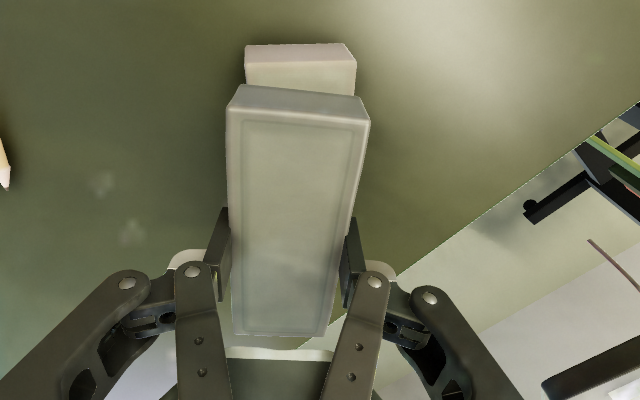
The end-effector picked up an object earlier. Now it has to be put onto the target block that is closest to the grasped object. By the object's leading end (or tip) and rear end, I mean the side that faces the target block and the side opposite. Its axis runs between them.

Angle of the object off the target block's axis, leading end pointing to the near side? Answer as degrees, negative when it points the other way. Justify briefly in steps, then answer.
Leading end at [289, 212]
20 mm back along its center line: [288, 238]
If it were straight, that would be at [293, 241]
The difference has a component of 3.6 px to the near side
At about 1.47 px/mm, that's 3.6 / 1.47 = 2.4 mm
Its rear end leans asin(2.4 / 20) = 7° that way, so its leading end points to the far side
=> -7

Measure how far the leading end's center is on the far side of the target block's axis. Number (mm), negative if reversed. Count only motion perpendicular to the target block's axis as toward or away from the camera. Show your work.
Leading end at [289, 212], target block at [303, 178]
Gap along the axis ≈ 19.2 mm
Pushed straight on, it lands at [286, 189]
Its miss has a component of 7.6 px to the far side
Scale that way ≈ 1.43 px/mm
Offset = 7.6 / 1.43 = 5.3 mm
=> +5.3

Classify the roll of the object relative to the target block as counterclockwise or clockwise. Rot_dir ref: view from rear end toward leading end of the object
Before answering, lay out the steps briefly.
Across its leading end, its midline runs from [240, 208] to [337, 216]
Matched to the target block, that would run from [240, 212] to [338, 212]
So it's rolled about 6° clockwise
=> Clockwise

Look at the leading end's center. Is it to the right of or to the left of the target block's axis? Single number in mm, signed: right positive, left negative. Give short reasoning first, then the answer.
Leading end at [289, 212], target block at [303, 178]
Gap along the axis ≈ 19.2 mm
Pushed straight on, it lands at [286, 189]
Its miss has a component of 18.4 px left
Scale that way ≈ 1.82 px/mm
Offset = 18.4 / 1.82 = 10.1 mm
=> -10.1

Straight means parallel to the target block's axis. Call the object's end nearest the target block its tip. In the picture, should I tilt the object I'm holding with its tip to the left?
Yes

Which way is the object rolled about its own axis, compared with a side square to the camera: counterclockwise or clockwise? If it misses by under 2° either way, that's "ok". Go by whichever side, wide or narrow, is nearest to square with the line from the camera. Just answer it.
ok
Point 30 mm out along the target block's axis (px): [311, 216]
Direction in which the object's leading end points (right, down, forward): [-0.04, -0.56, 0.83]
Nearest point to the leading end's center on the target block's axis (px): [308, 201]
